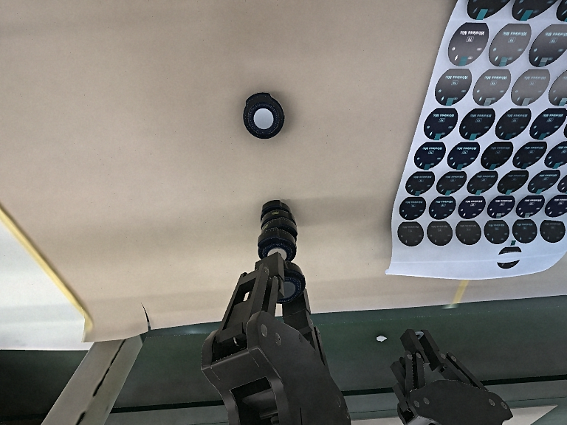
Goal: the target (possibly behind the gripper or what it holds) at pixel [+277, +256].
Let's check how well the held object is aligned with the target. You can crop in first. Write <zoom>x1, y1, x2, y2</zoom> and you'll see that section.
<zoom>210, 220, 310, 320</zoom>
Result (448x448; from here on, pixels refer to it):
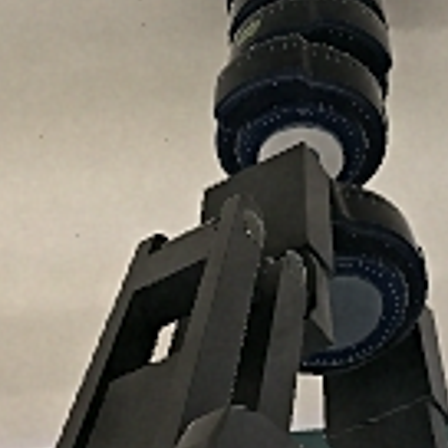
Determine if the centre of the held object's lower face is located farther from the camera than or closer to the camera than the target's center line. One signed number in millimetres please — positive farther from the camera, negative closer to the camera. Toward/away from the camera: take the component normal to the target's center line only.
6.3
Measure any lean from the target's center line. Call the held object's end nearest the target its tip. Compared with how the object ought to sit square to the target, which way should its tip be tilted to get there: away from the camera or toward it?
Toward it
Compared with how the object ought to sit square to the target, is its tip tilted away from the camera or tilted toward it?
Away from the camera
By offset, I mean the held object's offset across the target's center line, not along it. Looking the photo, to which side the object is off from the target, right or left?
Right
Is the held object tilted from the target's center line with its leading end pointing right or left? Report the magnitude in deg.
8° left
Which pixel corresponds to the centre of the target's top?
(301, 161)
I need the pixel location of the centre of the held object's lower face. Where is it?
(320, 255)
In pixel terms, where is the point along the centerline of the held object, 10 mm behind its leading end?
(331, 299)
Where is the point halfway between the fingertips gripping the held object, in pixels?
(324, 266)
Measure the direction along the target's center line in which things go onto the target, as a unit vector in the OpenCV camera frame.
[-0.04, -0.54, 0.84]
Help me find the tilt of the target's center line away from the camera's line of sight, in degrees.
43
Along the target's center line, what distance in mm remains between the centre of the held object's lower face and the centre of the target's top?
14.8 mm
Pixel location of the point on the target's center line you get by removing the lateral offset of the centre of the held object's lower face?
(302, 228)
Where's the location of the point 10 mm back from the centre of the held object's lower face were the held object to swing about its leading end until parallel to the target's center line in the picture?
(322, 307)
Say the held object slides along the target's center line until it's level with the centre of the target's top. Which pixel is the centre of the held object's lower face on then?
(317, 188)
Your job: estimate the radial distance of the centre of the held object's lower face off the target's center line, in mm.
6.8
